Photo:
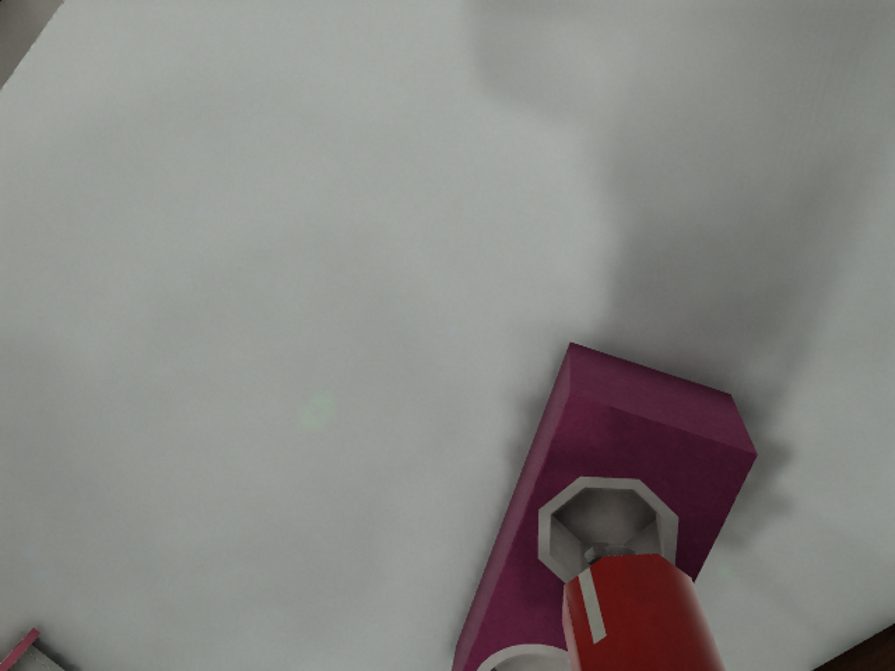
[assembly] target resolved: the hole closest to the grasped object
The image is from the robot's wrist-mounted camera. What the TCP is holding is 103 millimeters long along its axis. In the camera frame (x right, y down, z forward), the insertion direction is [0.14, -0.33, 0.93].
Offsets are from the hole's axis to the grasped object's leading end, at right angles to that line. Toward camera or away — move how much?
5 mm away from the camera.

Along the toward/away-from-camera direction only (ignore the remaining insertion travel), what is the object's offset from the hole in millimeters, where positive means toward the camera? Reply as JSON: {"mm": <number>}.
{"mm": 5}

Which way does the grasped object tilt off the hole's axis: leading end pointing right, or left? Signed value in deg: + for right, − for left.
-9

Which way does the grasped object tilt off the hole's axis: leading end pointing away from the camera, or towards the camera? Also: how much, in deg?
towards, 14°

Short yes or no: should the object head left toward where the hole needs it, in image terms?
Yes
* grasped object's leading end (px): (613, 557)
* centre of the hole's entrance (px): (606, 538)
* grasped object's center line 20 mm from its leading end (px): (629, 613)
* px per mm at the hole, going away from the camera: 2.8
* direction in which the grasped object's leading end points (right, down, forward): [-0.05, -0.53, 0.85]

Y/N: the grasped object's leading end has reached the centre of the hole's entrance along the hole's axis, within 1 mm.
no
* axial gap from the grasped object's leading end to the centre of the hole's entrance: 18 mm
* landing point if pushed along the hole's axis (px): (610, 522)
